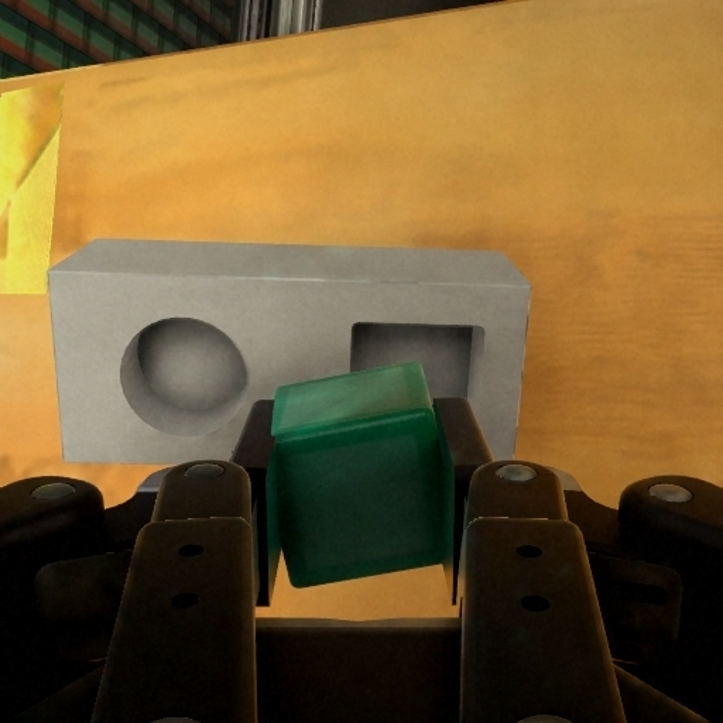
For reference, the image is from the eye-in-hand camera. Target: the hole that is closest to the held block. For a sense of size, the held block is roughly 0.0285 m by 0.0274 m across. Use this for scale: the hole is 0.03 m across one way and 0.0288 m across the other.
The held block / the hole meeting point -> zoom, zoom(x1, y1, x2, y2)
zoom(180, 230, 560, 610)
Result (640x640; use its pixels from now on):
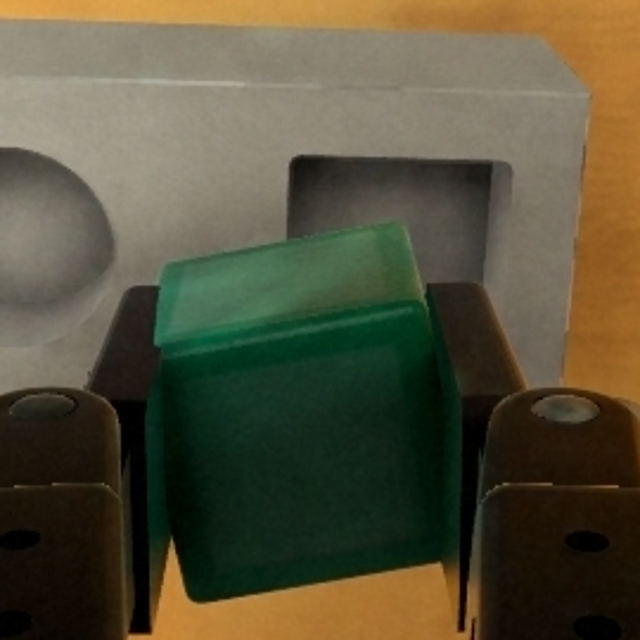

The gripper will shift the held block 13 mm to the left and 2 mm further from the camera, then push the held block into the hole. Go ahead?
No. That move goes the wrong way. Tilt the held block's rear end 3 degrees further from the camera, pivoting on its leading end. Roll it 13 degrees clockwise, as seen from its rear end. Move the held block 13 mm to the right and 2 mm further from the camera. Then slide it straight in.

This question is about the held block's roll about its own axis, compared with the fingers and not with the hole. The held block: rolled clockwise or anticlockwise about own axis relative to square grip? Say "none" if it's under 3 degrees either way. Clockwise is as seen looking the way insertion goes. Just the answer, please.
Anticlockwise

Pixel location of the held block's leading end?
x=303, y=351

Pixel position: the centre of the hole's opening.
x=395, y=260

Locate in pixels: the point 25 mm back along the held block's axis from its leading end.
x=303, y=441

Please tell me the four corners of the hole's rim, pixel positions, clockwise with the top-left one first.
x=289, y=154, x=514, y=161, x=497, y=360, x=282, y=355

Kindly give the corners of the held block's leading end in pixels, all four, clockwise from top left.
x=157, y=261, x=404, y=215, x=444, y=437, x=206, y=479

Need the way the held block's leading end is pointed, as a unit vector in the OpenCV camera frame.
[0.00, -0.27, 0.96]

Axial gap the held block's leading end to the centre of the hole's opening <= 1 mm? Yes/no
No

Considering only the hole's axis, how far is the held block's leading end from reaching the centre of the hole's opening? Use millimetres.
30 mm

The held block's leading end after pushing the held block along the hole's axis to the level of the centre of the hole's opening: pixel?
x=299, y=260
